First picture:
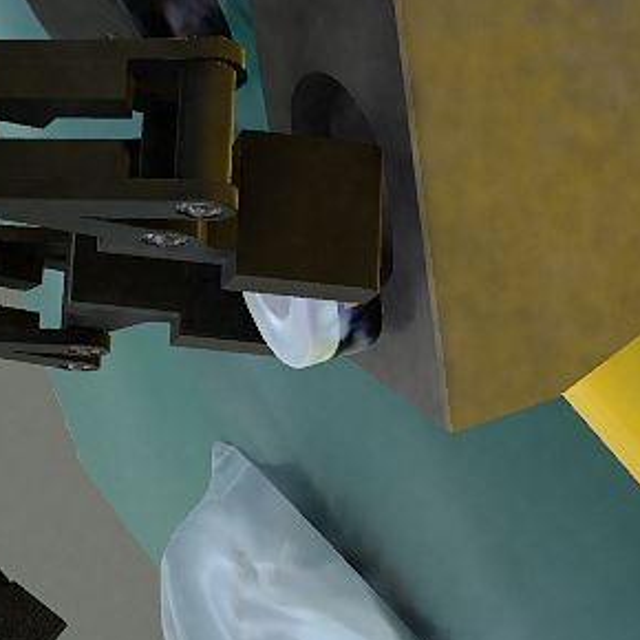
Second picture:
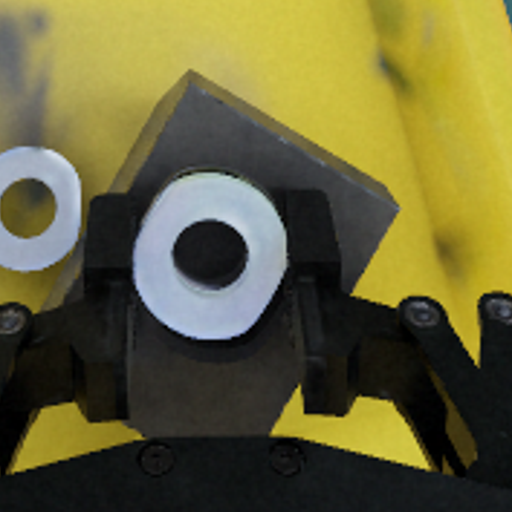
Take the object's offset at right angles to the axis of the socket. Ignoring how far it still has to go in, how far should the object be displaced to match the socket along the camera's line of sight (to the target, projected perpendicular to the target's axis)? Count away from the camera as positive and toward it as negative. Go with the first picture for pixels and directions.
+2.6 mm
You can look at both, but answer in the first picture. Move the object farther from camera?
Yes
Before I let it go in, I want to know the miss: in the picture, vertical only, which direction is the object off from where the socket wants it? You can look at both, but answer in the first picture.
Down
